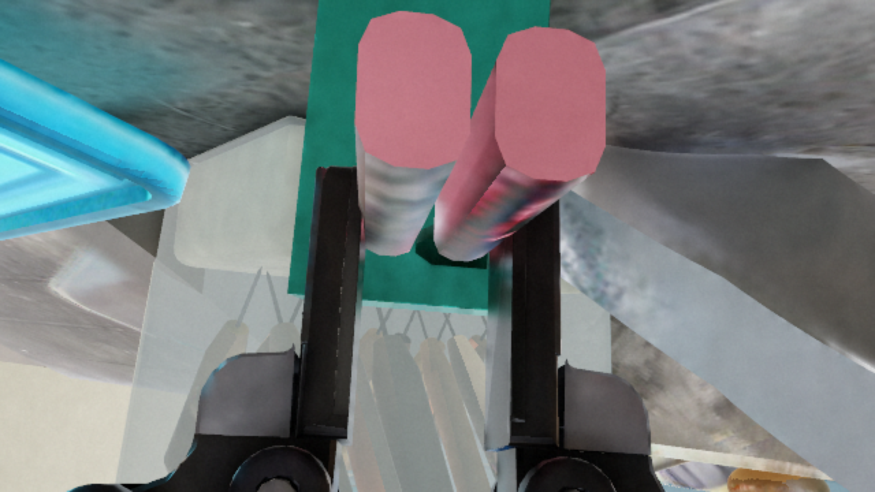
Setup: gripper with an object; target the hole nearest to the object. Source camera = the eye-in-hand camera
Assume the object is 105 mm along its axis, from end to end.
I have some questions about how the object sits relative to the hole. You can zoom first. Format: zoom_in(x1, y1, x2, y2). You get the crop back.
zoom_in(260, 80, 610, 430)
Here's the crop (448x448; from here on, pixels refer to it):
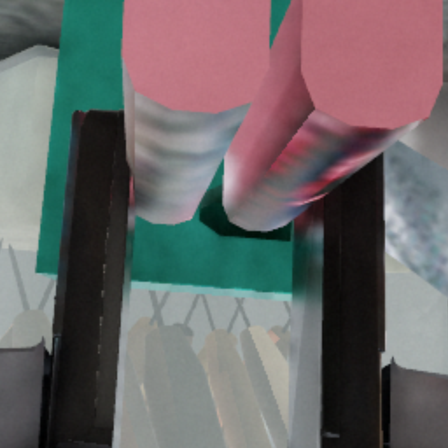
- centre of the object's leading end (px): (200, 208)
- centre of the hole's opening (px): (259, 211)
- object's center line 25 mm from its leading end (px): (211, 187)
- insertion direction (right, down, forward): [-0.09, 0.11, 0.99]
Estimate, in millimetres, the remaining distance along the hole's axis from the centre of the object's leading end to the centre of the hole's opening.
Can't tell exactly when looking along the axis: about 0 to 6 mm. A look from the side would help.
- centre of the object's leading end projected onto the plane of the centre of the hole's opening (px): (200, 208)
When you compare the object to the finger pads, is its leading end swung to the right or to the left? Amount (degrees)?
left, 1°
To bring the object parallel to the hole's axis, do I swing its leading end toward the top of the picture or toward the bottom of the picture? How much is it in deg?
up, 1°
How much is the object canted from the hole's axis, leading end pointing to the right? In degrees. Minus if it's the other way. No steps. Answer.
0
